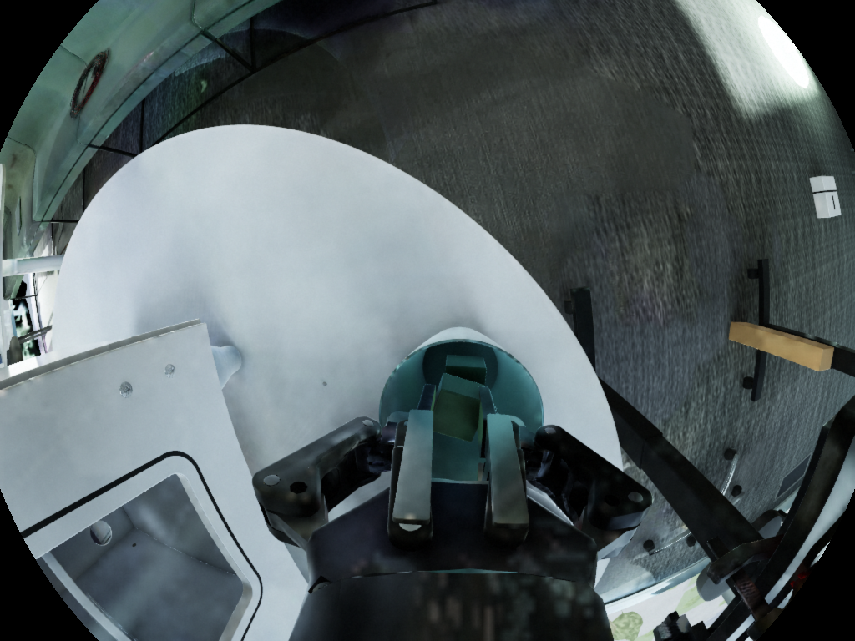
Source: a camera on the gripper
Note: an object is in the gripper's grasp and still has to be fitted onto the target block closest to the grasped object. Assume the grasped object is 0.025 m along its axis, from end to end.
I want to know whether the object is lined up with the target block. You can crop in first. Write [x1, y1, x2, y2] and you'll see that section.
[420, 340, 520, 440]
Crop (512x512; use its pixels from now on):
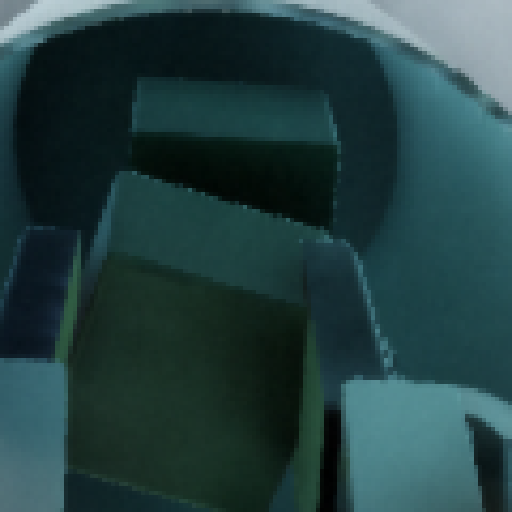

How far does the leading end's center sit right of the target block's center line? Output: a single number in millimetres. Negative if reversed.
-4.6

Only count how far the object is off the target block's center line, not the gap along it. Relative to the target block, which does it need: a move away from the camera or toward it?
toward

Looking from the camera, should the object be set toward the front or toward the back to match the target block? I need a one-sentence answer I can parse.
It should be set toward the front.

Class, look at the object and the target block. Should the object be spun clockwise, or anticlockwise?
anticlockwise

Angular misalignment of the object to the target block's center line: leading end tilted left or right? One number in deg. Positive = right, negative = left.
0

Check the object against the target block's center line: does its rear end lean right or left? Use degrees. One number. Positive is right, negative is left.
0

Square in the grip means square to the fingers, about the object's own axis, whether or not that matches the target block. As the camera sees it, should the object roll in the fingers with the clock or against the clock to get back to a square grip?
against the clock

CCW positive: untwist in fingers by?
+14°

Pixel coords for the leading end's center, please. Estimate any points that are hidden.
(190, 294)

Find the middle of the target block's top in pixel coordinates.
(227, 238)

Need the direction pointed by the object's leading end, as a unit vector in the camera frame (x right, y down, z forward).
[0.09, -0.18, 0.98]

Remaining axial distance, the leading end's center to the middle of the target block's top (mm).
10.9 mm

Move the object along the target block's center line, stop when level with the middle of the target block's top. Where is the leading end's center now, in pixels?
(190, 258)

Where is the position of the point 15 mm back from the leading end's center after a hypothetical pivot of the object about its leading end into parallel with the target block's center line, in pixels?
(189, 350)
